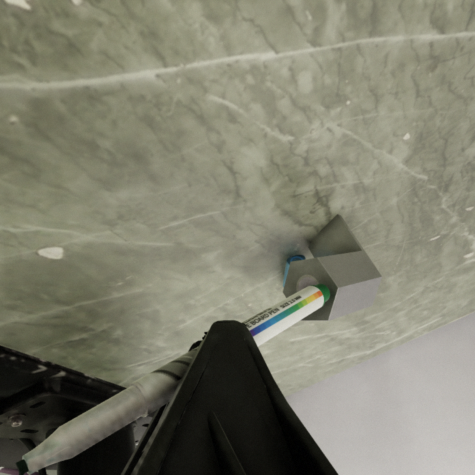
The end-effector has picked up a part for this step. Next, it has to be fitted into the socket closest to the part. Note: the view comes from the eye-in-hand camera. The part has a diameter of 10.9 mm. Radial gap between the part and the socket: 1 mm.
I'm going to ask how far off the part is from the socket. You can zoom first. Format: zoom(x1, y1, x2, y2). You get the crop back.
zoom(230, 240, 380, 390)
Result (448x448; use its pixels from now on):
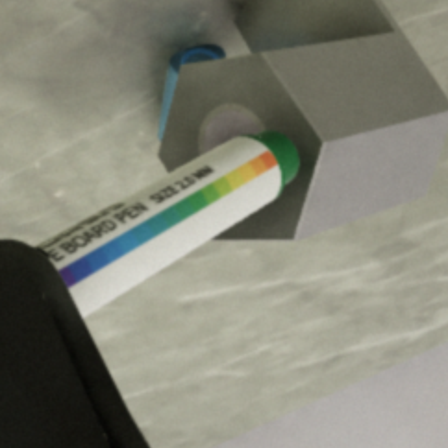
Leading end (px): [275, 155]
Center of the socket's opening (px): [234, 149]
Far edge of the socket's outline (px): [205, 157]
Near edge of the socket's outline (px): [264, 141]
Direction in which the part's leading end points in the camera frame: [0.68, -0.20, 0.70]
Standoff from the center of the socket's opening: 2 mm
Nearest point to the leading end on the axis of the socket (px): [227, 151]
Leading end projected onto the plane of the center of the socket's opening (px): [282, 154]
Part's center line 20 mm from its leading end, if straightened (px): [193, 176]
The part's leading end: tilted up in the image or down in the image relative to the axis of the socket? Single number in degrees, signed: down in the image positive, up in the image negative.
-9
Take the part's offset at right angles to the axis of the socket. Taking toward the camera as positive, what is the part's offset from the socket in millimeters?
9 mm
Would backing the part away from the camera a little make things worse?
No
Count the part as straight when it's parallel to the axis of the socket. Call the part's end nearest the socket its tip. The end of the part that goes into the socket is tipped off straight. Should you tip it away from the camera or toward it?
toward
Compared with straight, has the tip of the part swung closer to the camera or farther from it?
farther
